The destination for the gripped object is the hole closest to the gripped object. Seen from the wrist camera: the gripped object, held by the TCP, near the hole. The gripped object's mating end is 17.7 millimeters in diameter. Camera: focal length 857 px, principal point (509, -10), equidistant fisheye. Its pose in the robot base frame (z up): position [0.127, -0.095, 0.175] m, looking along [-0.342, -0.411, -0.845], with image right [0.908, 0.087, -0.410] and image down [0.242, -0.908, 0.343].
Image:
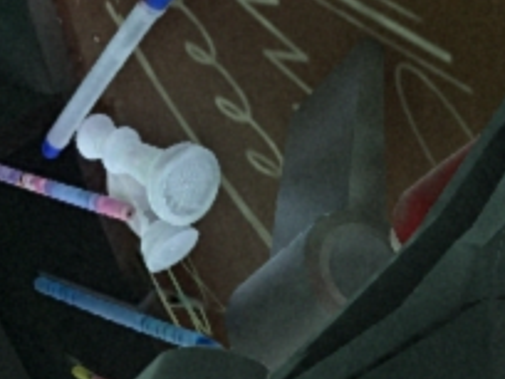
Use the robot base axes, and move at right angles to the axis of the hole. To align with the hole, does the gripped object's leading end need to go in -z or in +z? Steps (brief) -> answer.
Move down in the image ≈ 0.2 mm, along [0.79, -0.59, 0.16]
Move away from the camera ≈ -3.7 mm, along [0.13, -0.10, -0.99]
z: 0.2 × 0.16 + -3.7 × -0.99 = 3.7 mm
Answer: +z

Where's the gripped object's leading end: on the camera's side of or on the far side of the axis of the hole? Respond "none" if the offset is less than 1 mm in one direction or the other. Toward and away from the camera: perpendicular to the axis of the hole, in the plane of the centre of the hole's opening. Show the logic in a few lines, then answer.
Leading end at (406, 241), hole at (366, 271)
Gap along the axis ≈ 12.7 mm
Pushed straight in, it lands at (376, 262)
Its miss has a component of 12.9 px away from the camera
Scale that way ≈ 3.46 px/mm
Offset = 12.9 / 3.46 = 3.7 mm
Answer: Far side

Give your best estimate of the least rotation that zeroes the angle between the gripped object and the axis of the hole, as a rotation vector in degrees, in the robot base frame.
[-2, 2, 1]

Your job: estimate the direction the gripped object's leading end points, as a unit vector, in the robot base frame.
[-0.61, -0.79, -0.05]

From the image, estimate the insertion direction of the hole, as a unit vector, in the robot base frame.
[-0.60, -0.80, 0.00]
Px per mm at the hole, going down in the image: 4.5
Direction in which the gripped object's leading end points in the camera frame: [-0.60, 0.55, 0.58]
